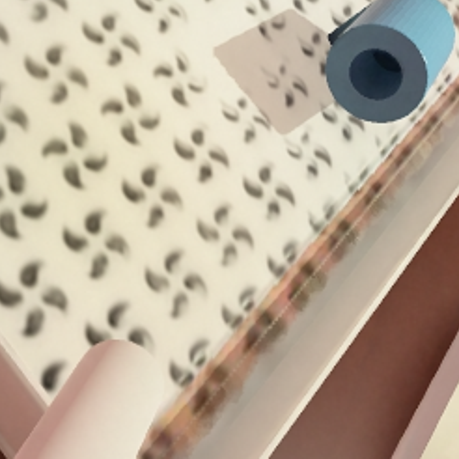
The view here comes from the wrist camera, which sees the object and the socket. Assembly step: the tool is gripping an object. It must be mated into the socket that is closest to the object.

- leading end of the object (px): (120, 381)
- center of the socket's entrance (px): (375, 74)
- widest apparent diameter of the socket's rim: 54 px
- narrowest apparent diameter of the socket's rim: 50 px
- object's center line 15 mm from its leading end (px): (96, 424)
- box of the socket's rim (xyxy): [349, 48, 402, 100]
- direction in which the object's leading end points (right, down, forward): [0.19, -0.20, 0.96]
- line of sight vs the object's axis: 30 deg
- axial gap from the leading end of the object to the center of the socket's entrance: 176.1 mm
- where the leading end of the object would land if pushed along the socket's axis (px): (375, 65)
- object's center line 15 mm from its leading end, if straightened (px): (76, 436)
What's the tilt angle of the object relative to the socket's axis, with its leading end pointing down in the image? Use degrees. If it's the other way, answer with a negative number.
11
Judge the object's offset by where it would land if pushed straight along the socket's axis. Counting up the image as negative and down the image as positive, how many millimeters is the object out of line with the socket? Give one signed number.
-3.0 mm
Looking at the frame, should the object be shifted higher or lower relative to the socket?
Lower
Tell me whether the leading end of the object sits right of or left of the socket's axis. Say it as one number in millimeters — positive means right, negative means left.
-0.4
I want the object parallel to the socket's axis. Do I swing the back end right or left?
left
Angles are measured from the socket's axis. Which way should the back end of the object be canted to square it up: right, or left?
It should be canted left.
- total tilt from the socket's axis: 17 deg
